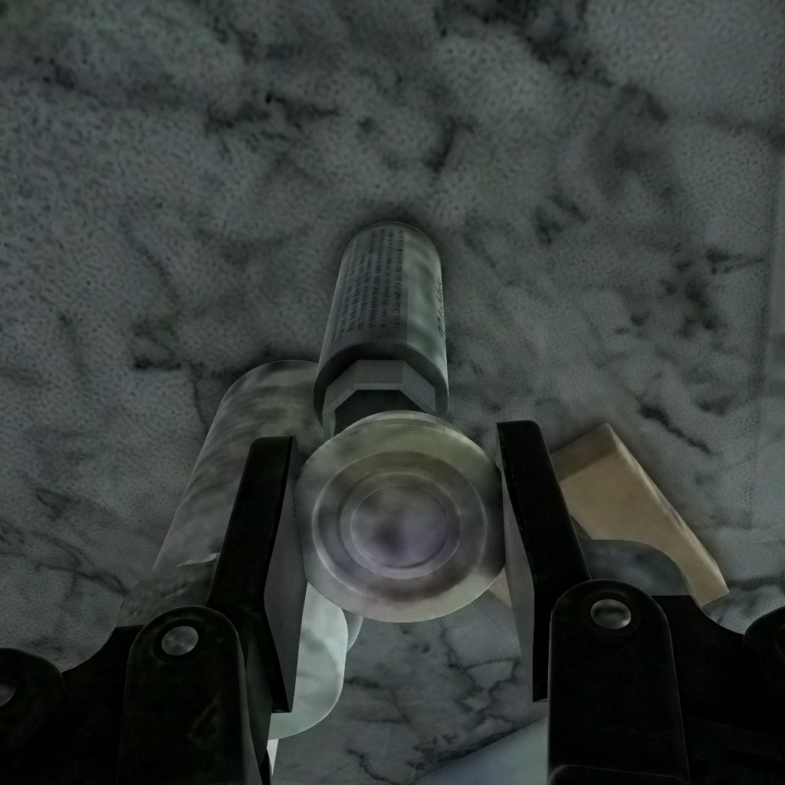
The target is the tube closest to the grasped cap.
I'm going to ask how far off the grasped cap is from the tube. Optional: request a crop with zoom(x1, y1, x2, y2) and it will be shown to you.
zoom(230, 220, 590, 580)
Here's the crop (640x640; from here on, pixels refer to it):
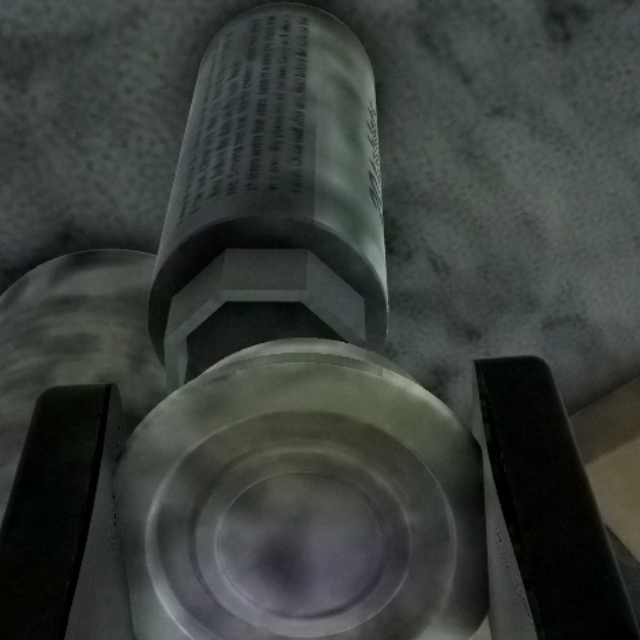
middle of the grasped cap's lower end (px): (305, 475)
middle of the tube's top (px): (265, 375)
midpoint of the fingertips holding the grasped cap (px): (298, 449)
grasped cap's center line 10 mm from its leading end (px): (302, 532)
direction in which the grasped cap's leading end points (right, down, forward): [0.04, -0.38, 0.92]
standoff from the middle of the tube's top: 0.0245 m
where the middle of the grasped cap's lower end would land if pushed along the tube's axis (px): (309, 336)
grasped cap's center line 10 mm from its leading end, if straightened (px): (303, 546)

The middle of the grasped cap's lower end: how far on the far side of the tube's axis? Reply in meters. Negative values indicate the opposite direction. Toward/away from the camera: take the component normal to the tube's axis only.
-0.0055

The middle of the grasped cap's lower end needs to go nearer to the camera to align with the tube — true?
no

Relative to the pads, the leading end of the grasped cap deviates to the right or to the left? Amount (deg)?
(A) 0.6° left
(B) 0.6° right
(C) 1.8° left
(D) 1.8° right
D

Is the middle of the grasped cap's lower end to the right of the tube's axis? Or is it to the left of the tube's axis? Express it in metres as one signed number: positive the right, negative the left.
+0.0046

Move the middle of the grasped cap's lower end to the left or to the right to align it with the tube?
left

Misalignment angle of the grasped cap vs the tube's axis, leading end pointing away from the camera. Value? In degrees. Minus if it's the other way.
+8.4
